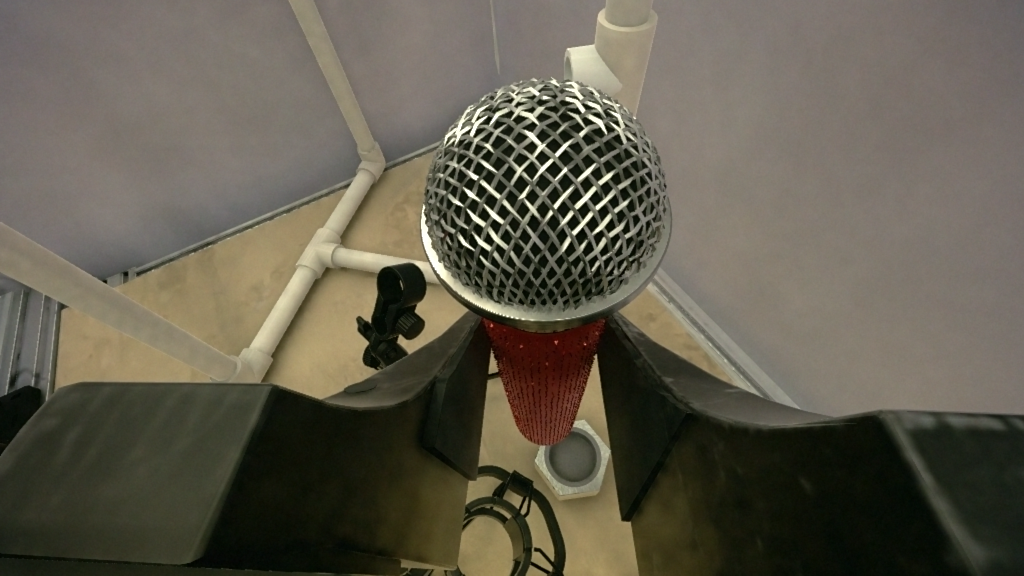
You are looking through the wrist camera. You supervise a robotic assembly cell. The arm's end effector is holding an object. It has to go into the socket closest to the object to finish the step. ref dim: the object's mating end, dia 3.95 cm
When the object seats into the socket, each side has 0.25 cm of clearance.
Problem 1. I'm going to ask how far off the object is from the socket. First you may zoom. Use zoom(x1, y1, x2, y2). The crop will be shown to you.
zoom(420, 326, 670, 576)
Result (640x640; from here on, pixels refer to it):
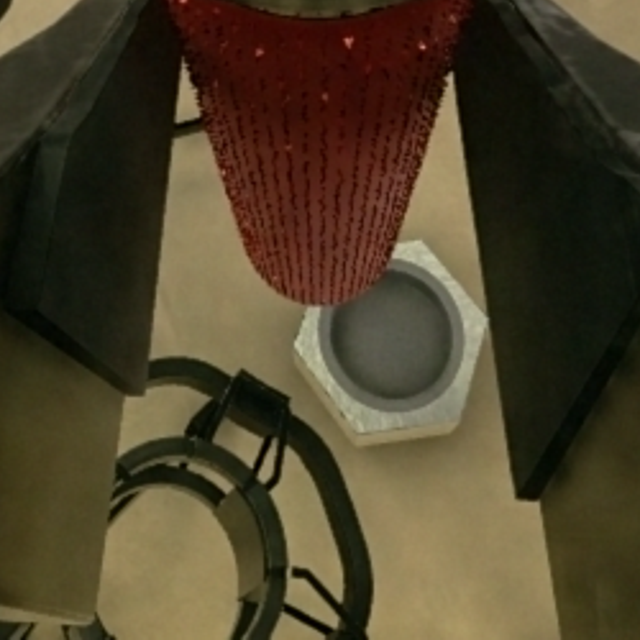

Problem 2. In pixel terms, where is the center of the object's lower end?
(318, 229)

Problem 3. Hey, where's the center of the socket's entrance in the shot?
(390, 332)

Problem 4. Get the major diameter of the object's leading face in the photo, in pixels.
152 px

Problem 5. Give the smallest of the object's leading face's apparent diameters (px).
146 px

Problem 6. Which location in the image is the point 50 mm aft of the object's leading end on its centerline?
(318, 180)

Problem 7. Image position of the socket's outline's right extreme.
(452, 331)

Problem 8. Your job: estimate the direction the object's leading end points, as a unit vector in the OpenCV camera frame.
[0.07, 0.48, 0.87]

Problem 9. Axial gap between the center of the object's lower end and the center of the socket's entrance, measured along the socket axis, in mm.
Can't tell exactly when looking along the axis: roughly 123 to 165 mm. A side view would settle it.

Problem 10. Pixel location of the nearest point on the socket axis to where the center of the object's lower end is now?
(415, 230)

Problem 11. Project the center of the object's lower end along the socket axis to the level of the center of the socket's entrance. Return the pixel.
(323, 330)

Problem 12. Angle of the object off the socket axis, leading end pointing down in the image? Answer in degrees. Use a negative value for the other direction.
-4

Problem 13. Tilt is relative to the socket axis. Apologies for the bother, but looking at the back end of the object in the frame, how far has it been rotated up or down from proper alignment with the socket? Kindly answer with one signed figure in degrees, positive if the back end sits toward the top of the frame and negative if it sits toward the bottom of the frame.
-4°

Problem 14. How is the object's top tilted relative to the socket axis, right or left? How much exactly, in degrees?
0°

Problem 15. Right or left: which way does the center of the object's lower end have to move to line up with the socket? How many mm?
Right, 24.5 mm

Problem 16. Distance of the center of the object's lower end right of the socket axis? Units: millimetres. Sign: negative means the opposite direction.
-24.5
